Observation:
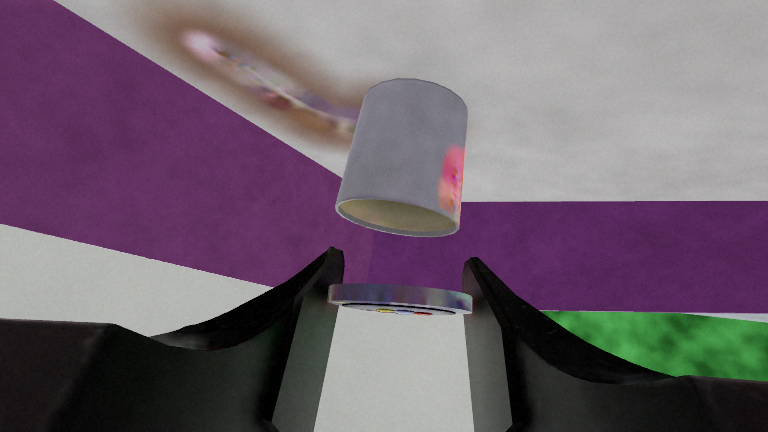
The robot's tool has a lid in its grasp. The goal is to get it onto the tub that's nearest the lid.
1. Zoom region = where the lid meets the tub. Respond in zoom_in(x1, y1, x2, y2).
zoom_in(310, 190, 500, 380)
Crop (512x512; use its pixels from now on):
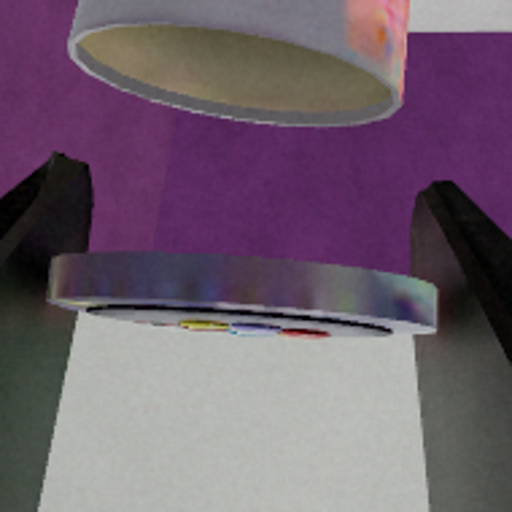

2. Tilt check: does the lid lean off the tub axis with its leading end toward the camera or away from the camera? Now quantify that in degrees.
1° away

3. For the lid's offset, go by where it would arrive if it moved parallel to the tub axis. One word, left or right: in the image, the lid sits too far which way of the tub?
right

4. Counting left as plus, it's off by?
-5 mm

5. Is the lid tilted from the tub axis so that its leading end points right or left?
Left

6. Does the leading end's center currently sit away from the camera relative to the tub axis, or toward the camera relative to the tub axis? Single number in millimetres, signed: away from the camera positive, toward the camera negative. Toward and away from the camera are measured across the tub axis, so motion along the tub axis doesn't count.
0
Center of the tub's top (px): (232, 81)
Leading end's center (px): (241, 277)
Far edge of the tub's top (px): (230, 106)
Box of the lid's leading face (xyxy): [50, 251, 436, 298]
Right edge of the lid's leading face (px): (434, 292)
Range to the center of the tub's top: 13.9 cm
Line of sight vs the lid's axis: 85°
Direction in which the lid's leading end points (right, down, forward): [0.07, -0.96, 0.28]
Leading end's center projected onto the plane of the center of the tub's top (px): (271, 87)
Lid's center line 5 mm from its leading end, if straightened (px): (234, 318)
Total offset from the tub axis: 5 mm
